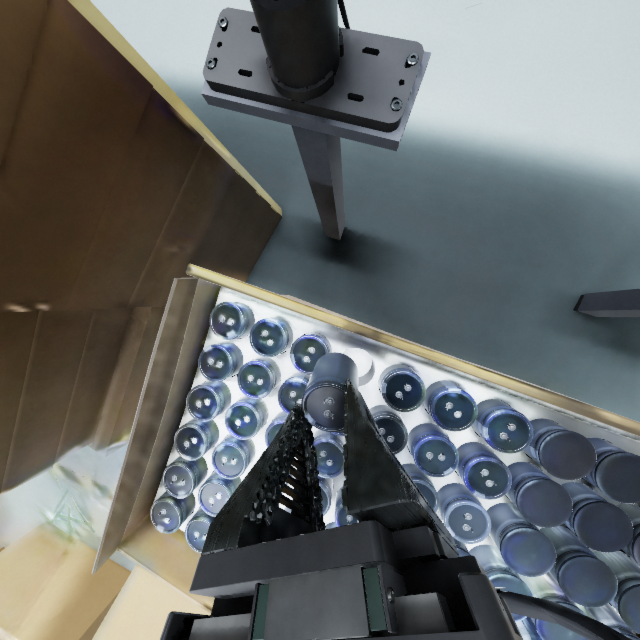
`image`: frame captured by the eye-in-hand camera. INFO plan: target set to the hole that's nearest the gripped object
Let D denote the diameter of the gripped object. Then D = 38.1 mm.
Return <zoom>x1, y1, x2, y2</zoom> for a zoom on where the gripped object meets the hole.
<zoom>280, 310, 400, 430</zoom>
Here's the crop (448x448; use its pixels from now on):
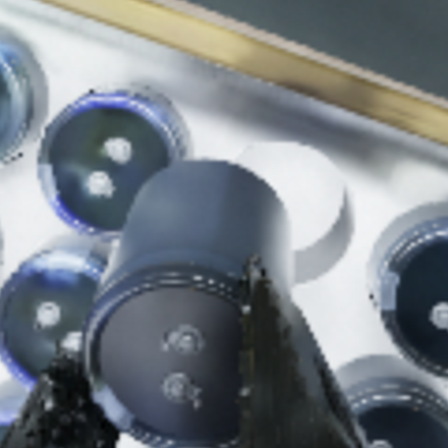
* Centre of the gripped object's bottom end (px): (209, 232)
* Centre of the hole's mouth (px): (281, 214)
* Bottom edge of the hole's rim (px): (280, 287)
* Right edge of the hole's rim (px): (356, 217)
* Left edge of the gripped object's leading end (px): (129, 227)
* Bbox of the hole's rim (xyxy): [208, 141, 355, 287]
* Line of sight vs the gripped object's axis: 29°
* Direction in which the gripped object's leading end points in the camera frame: [0.17, -0.25, 0.95]
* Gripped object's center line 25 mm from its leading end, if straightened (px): (201, 263)
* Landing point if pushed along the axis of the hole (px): (216, 202)

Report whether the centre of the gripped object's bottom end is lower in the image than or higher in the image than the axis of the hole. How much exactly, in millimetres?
2.9 mm higher

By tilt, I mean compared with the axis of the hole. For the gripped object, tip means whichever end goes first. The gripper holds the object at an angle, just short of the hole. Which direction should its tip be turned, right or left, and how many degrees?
Left, 2 degrees

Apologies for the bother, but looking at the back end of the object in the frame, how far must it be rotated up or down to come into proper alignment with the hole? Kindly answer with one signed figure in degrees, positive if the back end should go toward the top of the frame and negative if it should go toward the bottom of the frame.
+13°

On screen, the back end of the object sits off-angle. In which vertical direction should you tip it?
Up

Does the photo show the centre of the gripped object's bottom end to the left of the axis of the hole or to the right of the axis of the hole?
Left

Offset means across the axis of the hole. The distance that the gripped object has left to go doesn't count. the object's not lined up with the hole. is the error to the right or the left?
to the left
